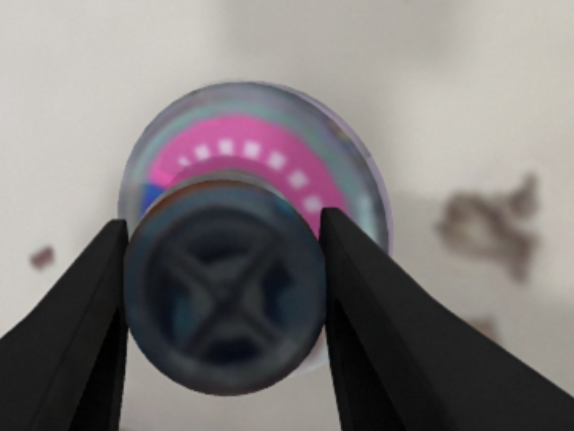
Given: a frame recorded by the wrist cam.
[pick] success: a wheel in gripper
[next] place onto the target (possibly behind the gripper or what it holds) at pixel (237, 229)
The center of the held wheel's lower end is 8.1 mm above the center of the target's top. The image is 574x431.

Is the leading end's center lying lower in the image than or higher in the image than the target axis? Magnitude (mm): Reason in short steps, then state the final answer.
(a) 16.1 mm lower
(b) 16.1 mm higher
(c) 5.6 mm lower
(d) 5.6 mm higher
Leading end at (223, 270), target at (237, 229)
Gap along the axis ≈ 8.1 mm
Pushed straight on, it lands at (239, 258)
Its miss has a component of 28.7 px toward the bottom of the picture
Scale that way ≈ 5.11 px/mm
Offset = 28.7 / 5.11 = 5.6 mm
Final answer: c
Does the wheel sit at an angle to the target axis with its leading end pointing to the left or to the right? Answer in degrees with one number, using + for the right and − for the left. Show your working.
Leading end at (223, 270)
10 mm back along its center line: (224, 289)
If it were straight, that would be at (200, 288)
The difference has a component of 21.9 px to the right
At about 5.48 px/mm, that's 21.9 / 5.48 = 4.0 mm
Its rear end leans asin(4.0 / 10) = 24° that way, so its leading end points to the left
Final answer: -24
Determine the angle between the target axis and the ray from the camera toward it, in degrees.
26°
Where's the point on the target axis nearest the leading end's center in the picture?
(221, 240)
